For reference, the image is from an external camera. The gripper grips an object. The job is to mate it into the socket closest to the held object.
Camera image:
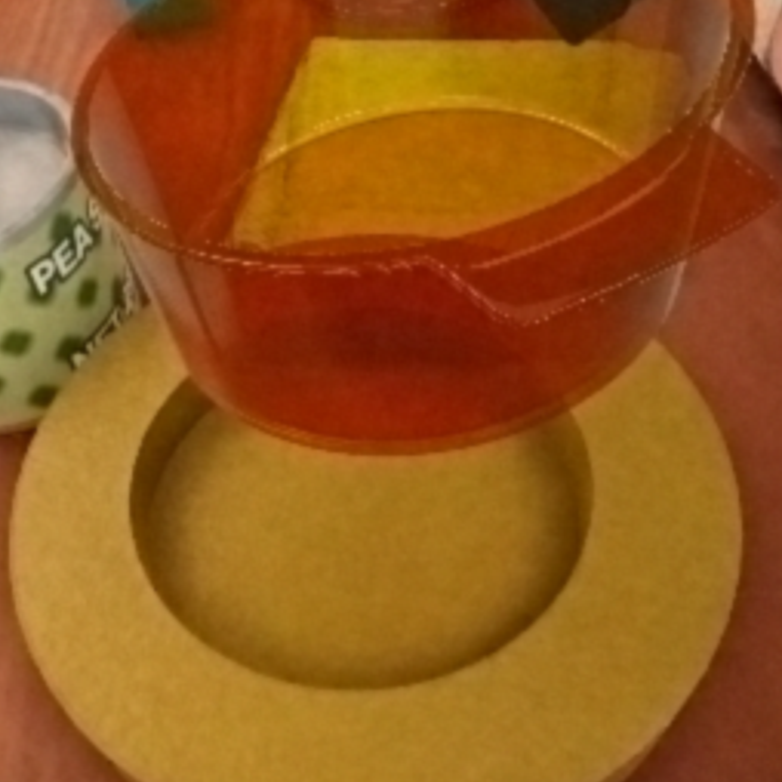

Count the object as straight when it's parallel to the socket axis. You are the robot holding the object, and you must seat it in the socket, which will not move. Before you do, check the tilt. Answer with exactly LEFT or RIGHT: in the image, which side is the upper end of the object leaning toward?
LEFT
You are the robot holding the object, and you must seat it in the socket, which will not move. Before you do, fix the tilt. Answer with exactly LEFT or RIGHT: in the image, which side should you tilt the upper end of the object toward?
RIGHT
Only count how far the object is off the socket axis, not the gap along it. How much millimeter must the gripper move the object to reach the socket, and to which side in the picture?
11 mm to the left
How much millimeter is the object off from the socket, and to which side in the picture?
11 mm to the right
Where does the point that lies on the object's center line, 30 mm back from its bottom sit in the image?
(387,90)
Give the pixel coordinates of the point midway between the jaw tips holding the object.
(617,16)
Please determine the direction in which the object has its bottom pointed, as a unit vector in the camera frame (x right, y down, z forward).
[0.23, 0.58, 0.78]
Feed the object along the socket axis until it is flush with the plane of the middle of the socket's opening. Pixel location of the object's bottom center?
(407,402)
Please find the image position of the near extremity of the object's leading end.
(422,456)
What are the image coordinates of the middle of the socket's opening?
(351,470)
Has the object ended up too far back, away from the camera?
Yes
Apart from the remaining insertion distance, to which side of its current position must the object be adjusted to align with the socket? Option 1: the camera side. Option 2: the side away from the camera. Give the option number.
1
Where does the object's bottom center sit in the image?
(407,255)
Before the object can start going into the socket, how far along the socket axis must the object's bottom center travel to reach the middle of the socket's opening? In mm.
39 mm
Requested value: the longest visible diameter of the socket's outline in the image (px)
464 px
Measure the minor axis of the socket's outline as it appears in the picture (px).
382 px
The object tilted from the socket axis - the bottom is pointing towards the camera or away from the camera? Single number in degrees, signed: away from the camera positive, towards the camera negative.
-1
